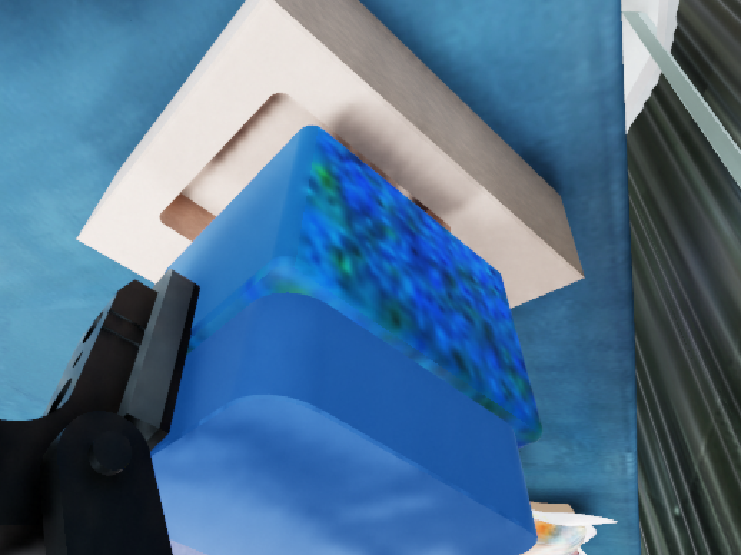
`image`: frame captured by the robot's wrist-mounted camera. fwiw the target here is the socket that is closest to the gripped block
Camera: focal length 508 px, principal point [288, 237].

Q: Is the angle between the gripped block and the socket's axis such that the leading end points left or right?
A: Left
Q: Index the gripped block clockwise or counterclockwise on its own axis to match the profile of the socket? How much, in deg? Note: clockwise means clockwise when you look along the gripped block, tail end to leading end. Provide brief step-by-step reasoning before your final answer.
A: Across its leading end, its midline runs from [224, 207] to [409, 334]
Matched to the socket, that would run from [225, 206] to [408, 335]
So it's rolled about 1° counterclockwise
=> Clockwise, 1 degree
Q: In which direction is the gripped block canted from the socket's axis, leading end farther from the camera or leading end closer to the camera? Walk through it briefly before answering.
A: If it were straight, the gripped block would be seen about 51° from end-on
It's seen about 45° from end-on
Its tail end leans 51 - 45 = 6° closer to the camera, so its leading end points farther from the camera
=> Farther
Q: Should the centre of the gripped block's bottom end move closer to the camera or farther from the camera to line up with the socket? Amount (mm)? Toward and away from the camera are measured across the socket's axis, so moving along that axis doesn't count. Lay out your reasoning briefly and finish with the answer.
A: Leading end at [324, 276], socket at [297, 224]
Gap along the axis ≈ 22.6 mm
Pushed straight in, it lands at [333, 216]
Its miss has a component of 14.5 px closer to the camera
Scale that way ≈ 2.37 px/mm
Offset = 14.5 / 2.37 = 6.1 mm
=> Farther, 6.1 mm
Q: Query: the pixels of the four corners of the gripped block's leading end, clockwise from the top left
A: [310, 117], [507, 277], [333, 377], [160, 274]
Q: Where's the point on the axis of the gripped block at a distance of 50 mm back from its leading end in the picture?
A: [305, 461]
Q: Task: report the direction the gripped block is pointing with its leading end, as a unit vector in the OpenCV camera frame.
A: [0.12, -0.65, 0.75]
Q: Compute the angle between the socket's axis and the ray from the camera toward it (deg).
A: 46 degrees
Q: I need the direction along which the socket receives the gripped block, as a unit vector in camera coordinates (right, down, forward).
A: [0.16, -0.72, 0.68]
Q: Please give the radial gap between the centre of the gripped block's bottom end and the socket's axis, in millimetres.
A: 11.8 mm
